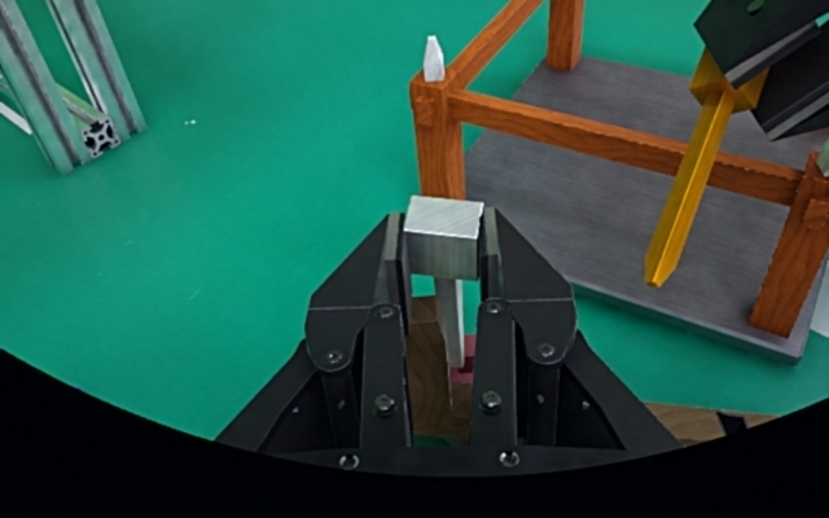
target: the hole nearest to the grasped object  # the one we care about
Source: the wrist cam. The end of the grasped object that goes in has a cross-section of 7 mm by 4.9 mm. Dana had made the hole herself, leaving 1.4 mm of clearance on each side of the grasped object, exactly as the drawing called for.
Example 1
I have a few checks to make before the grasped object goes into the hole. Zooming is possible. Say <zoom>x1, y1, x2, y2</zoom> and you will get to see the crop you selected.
<zoom>380, 280, 520, 420</zoom>
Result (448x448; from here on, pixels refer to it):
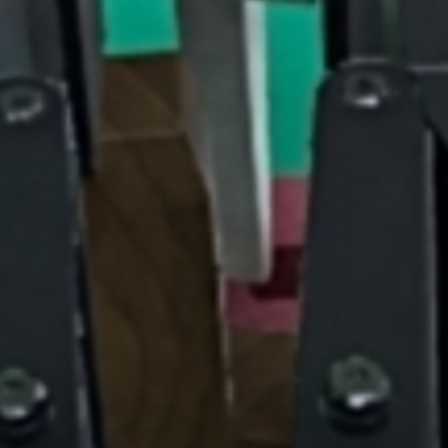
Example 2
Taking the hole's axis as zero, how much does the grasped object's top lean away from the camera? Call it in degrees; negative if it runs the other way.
-10
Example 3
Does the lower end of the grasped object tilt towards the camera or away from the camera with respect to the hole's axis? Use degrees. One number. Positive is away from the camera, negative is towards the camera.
10
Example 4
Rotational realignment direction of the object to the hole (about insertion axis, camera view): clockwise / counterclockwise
counterclockwise
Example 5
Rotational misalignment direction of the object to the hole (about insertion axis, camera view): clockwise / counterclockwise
clockwise
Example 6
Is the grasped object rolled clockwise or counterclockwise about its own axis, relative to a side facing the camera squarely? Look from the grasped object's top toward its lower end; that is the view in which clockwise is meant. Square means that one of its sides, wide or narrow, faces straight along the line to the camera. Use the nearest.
clockwise
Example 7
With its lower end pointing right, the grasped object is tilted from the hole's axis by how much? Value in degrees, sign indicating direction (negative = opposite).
0
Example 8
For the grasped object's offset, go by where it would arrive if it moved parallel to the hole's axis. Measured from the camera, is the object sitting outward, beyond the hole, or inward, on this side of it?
Inward
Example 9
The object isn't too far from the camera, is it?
No, it isn't.
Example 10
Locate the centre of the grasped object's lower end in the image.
[238, 270]
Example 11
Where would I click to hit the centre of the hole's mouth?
[289, 272]
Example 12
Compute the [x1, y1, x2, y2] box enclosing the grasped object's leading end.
[207, 254, 270, 286]
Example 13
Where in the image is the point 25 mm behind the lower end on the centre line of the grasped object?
[230, 160]
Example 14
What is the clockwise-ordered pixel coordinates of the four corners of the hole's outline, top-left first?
[245, 248], [329, 243], [334, 297], [249, 302]
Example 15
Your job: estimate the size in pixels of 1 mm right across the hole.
8.6
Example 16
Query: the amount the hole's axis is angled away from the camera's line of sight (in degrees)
36
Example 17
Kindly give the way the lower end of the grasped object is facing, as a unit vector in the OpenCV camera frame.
[0.08, 0.57, 0.81]
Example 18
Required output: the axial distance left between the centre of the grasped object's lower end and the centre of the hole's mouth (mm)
7.9
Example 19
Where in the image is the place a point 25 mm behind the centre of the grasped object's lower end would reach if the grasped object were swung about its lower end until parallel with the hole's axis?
[228, 127]
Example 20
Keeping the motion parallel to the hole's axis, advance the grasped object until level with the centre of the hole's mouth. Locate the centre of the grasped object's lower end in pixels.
[242, 311]
